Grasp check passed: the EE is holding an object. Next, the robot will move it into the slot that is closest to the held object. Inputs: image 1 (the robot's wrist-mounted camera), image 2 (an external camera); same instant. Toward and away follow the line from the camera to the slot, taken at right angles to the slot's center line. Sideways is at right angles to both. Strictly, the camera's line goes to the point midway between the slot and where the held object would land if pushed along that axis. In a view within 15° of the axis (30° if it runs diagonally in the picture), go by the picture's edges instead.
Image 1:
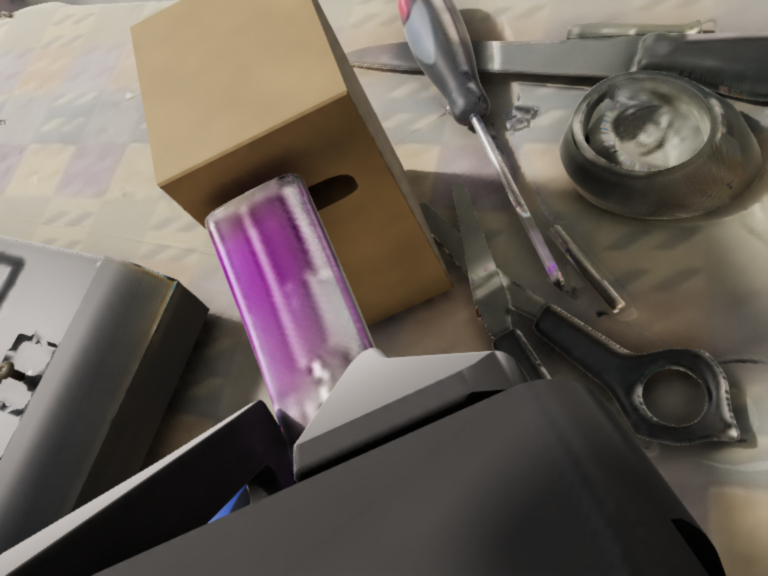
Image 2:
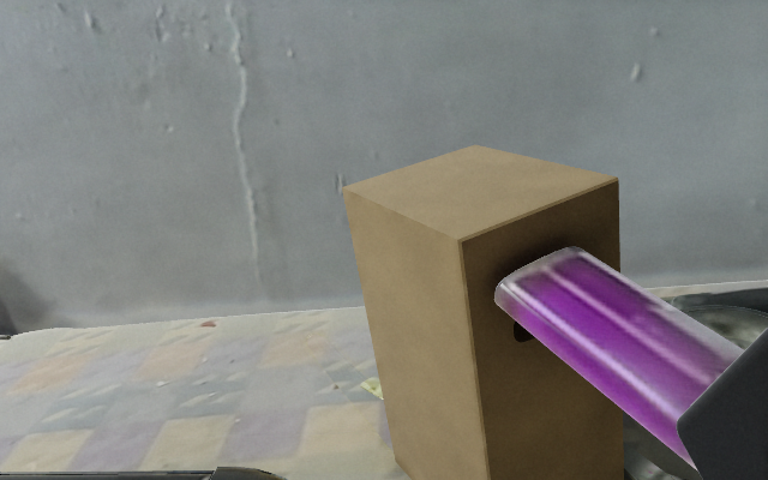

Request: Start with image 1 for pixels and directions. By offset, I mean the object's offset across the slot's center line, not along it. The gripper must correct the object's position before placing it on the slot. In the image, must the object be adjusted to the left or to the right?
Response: To the right
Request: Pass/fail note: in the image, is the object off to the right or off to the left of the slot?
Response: Off to the left
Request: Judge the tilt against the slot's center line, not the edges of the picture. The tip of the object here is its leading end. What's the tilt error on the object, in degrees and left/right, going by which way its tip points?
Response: 5° left
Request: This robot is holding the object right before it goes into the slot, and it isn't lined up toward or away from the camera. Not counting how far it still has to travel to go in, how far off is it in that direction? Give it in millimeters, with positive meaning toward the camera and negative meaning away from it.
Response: +11.0 mm
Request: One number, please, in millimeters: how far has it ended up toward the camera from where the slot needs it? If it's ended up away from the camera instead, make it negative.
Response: +11.0 mm
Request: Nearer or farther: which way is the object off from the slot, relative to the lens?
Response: Nearer
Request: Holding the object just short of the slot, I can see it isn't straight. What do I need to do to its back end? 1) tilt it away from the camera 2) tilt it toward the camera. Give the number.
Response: 2
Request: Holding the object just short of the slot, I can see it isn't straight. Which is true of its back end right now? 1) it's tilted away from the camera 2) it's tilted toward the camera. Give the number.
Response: 1
